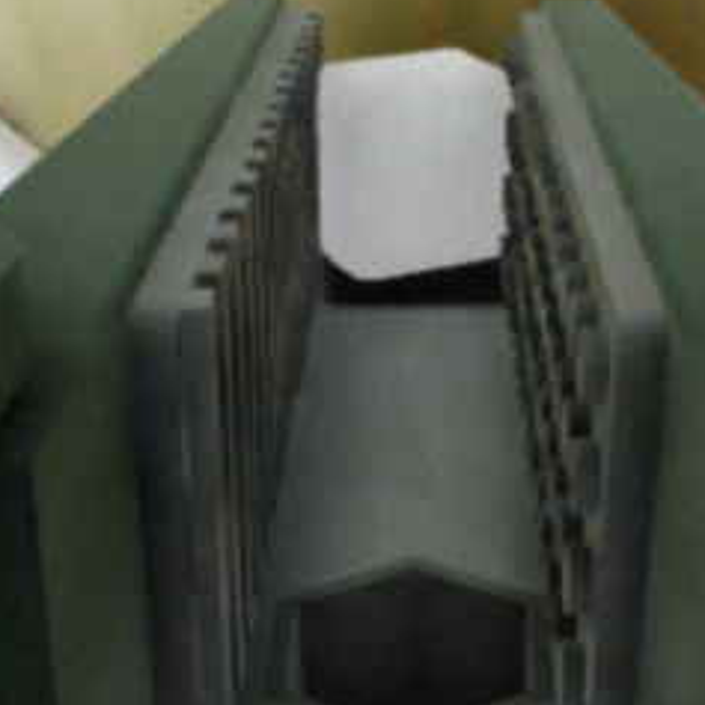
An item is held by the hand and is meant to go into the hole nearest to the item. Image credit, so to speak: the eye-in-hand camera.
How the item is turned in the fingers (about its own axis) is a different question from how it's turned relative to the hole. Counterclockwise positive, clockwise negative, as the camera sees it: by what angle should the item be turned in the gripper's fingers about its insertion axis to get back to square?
-24°
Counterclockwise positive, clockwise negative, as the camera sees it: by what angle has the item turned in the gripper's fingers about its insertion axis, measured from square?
24°
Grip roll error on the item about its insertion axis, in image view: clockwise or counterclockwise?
counterclockwise
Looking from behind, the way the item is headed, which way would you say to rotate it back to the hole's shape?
Clockwise.
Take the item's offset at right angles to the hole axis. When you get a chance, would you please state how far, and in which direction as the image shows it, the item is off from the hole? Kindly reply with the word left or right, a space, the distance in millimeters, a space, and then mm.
left 1 mm
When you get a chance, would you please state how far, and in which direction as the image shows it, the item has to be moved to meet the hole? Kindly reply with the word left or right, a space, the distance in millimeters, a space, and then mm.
right 1 mm
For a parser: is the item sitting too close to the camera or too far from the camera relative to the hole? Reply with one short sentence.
It is too close to the camera.
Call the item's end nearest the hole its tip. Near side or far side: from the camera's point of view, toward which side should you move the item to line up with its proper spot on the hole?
Far side
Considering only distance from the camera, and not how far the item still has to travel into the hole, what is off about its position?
It is too close to the camera
